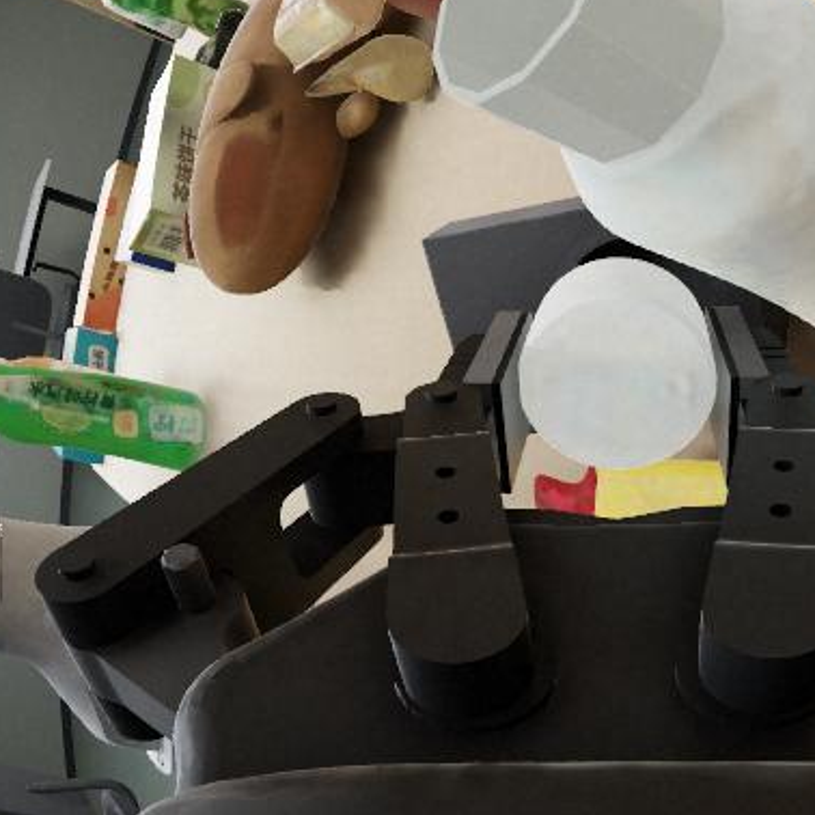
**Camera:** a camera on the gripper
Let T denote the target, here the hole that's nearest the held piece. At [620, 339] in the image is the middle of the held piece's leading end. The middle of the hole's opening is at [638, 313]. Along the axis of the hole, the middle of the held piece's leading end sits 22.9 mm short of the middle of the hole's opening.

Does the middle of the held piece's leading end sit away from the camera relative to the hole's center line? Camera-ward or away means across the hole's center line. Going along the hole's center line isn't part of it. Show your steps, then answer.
Leading end at [620, 339], hole at [638, 313]
Gap along the axis ≈ 22.9 mm
Pushed straight in, it lands at [632, 304]
Its miss has a component of 6.5 px toward the camera
Scale that way ≈ 3.8 px/mm
Offset = 6.5 / 3.8 = 1.7 mm
Final answer: No
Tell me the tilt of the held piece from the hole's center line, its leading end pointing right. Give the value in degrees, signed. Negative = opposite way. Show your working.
Leading end at [620, 339]
20 mm back along its center line: [617, 378]
If it were straight, that would be at [606, 377]
The difference has a component of 10.4 px right
At about 5.24 px/mm, that's 10.4 / 5.24 = 2.0 mm
Its tail end leans asin(2.0 / 20) = 6° that way, so its leading end points left
Final answer: -6
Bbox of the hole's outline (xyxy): [561, 237, 715, 384]
